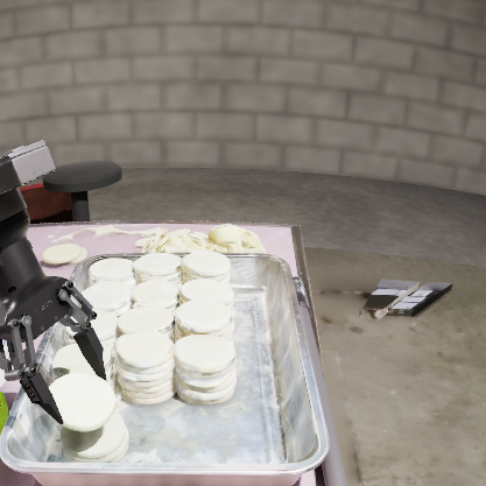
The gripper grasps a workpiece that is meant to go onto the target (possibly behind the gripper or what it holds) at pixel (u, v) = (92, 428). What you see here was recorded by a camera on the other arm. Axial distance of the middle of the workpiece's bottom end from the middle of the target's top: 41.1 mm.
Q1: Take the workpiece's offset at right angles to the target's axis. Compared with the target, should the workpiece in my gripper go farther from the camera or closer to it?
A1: It should go farther from the camera.
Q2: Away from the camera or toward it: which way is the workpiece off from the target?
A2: toward
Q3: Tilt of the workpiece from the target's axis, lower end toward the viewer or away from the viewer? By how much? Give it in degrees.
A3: Away, 10 deg
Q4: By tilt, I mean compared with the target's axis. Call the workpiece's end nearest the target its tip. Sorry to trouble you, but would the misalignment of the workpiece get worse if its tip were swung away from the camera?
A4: Yes
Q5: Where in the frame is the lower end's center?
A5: (80, 404)
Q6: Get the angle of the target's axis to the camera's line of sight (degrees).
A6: 49 deg
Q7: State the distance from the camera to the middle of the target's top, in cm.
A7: 60.5 cm
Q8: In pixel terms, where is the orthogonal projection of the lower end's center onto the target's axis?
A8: (87, 398)
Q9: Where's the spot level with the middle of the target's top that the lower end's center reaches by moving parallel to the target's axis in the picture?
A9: (86, 433)
